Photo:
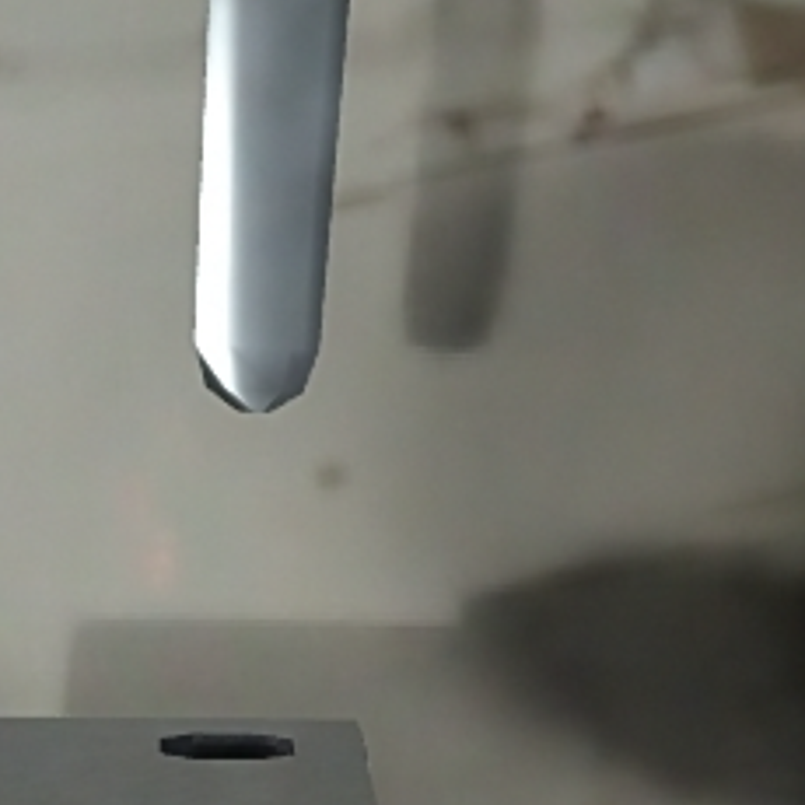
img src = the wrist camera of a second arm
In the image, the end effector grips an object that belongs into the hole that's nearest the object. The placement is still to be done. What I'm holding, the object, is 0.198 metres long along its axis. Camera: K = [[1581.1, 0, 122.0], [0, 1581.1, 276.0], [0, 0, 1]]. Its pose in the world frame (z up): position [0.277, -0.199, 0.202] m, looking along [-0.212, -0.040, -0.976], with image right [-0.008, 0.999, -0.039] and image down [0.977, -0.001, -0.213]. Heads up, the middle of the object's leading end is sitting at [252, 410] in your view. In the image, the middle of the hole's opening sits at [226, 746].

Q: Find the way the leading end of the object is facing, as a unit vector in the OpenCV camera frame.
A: [-0.06, 1.00, 0.00]
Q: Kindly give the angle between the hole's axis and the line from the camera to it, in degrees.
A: 61
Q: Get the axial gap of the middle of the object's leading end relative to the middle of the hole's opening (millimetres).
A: 32.6
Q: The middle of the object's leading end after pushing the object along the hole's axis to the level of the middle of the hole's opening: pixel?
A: [249, 739]
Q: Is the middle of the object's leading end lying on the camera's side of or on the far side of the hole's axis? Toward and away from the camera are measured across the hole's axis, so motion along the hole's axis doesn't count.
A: far side
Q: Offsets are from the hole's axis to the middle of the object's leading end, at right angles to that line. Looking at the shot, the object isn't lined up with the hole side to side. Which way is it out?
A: Right
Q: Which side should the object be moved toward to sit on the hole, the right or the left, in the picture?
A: left
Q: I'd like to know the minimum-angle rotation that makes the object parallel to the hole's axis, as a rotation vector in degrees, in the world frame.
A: [2, 13, 3]
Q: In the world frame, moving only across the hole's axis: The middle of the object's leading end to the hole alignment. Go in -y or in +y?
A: -y
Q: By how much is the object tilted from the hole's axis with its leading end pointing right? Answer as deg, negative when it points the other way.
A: -3
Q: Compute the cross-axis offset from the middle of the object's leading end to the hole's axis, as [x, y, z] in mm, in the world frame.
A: [0.5, -2.2, 1.2]
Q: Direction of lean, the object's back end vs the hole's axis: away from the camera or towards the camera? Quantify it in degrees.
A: 13 deg away
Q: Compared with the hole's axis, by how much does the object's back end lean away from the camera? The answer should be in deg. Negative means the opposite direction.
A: 13
